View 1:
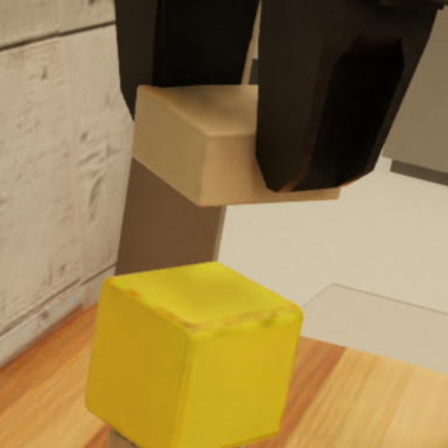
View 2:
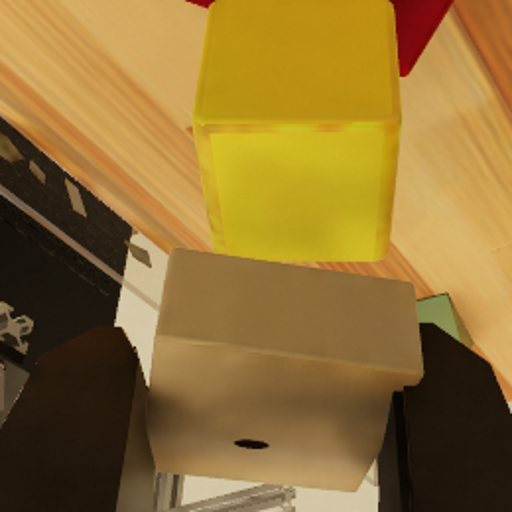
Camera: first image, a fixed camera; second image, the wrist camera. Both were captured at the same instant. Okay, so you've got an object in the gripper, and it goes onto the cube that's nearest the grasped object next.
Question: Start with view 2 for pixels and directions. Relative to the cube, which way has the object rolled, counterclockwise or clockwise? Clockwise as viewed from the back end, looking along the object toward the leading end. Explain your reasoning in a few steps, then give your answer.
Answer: Across its leading end, its midline runs from [160, 321] to [381, 349]
Matched to the cube, that would run from [161, 336] to [386, 335]
So it's rolled about 13° clockwise
Answer: Clockwise
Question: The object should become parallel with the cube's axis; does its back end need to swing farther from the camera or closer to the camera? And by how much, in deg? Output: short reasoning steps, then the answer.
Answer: Leading end at [273, 335]
10 mm back along its center line: [272, 400]
If it were straight, that would be at [270, 402]
The difference has a component of 2.0 px closer to the camera
At about 3.99 px/mm, that's 2.0 / 3.99 = 0.5 mm
Its back end leans asin(0.5 / 10) = 3° that way, so its leading end points farther from the camera
Answer: 3° farther
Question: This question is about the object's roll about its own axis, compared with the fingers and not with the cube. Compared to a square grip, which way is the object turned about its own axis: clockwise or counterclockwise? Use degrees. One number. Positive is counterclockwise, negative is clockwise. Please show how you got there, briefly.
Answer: Across its leading end, its midline runs from [160, 321] to [381, 349]
Square in the fingers, that would run from [160, 334] to [385, 337]
So it's rolled about 11° clockwise
Answer: -11
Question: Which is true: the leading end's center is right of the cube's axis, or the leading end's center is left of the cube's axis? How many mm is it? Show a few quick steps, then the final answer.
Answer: Leading end at [273, 335], cube at [298, 203]
Gap along the axis ≈ 24.0 mm
Pushed straight on, it lands at [280, 202]
Its miss has a component of 18.4 px left
Scale that way ≈ 6.75 px/mm
Offset = 18.4 / 6.75 = 2.7 mm
Answer: 2.7 mm left
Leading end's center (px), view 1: [233, 178]
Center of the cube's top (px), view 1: [205, 289]
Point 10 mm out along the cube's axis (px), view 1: [214, 242]
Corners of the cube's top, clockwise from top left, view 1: [102, 271], [217, 257], [307, 307], [192, 328]
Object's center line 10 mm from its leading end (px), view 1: [240, 127]
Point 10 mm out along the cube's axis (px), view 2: [297, 255]
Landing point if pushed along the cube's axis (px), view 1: [213, 295]
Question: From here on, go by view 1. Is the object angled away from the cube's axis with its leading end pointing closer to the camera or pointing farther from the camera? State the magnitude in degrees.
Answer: 1° farther
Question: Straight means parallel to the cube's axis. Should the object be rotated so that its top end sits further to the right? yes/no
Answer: yes
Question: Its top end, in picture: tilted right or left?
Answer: left
